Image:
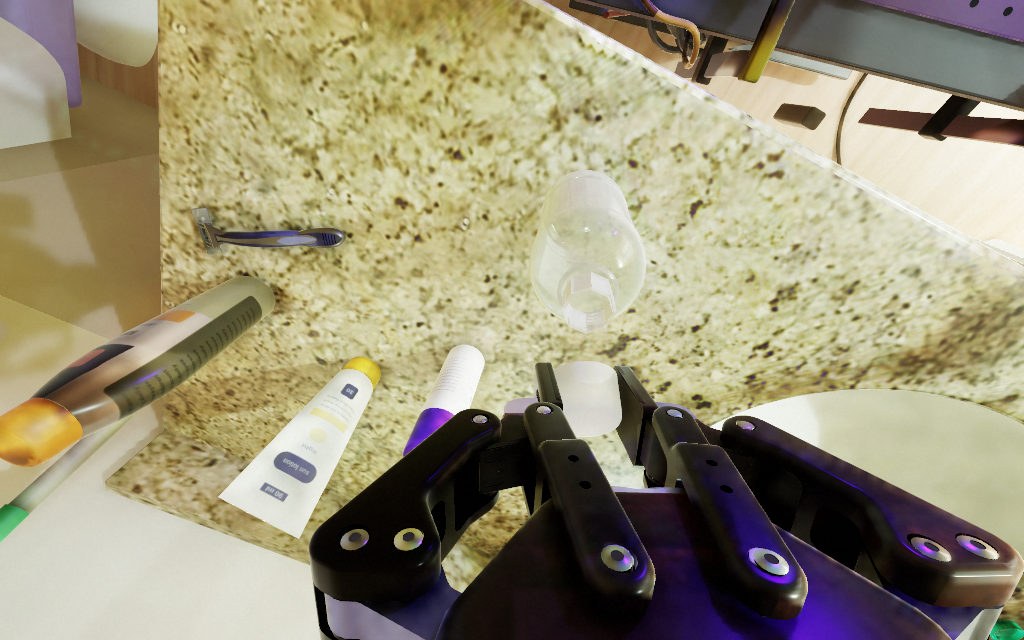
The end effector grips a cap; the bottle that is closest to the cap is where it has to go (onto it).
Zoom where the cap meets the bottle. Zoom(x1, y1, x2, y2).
zoom(450, 240, 670, 460)
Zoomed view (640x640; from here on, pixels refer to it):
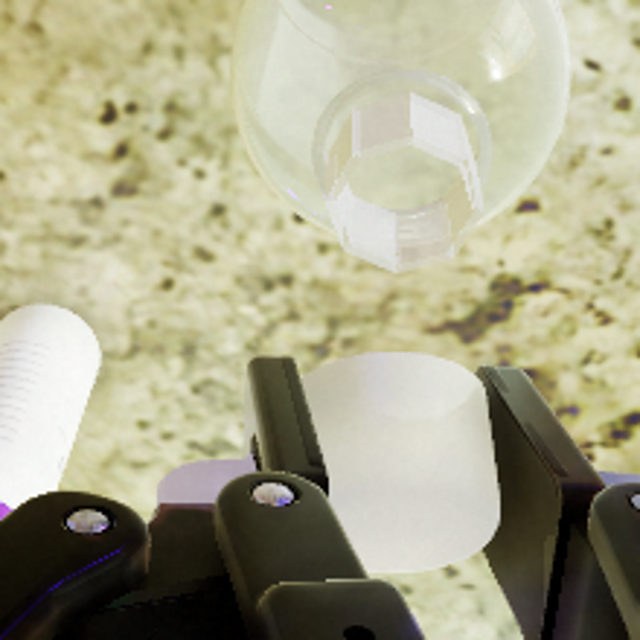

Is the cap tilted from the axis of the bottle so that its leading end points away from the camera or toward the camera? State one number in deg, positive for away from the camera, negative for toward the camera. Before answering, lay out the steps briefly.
If it were straight, the cap would be seen about 38° from end-on
It's seen about 60° from end-on
Its back end leans 60 - 38 = 22° away from the camera, so its leading end points toward the camera
Answer: -22

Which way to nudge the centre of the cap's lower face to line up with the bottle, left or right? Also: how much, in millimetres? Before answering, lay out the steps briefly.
Leading end at (384, 405), bottle at (404, 207)
Gap along the axis ≈ 21.2 mm
Pushed straight on, it lands at (381, 320)
Its miss has a component of 28.0 px left
Scale that way ≈ 6.8 px/mm
Offset = 28.0 / 6.8 = 4.1 mm
Answer: Right, 4.1 mm

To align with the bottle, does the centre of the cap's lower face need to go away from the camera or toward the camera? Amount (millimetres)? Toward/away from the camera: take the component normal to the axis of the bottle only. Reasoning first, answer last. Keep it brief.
Leading end at (384, 405), bottle at (404, 207)
Gap along the axis ≈ 21.2 mm
Pushed straight on, it lands at (381, 320)
Its miss has a component of 111.7 px away from the camera
Scale that way ≈ 5.72 px/mm
Offset = 111.7 / 5.72 = 19.5 mm
Answer: Toward, 19.5 mm

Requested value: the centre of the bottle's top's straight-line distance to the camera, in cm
18.0 cm

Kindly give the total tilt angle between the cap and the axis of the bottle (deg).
22 degrees
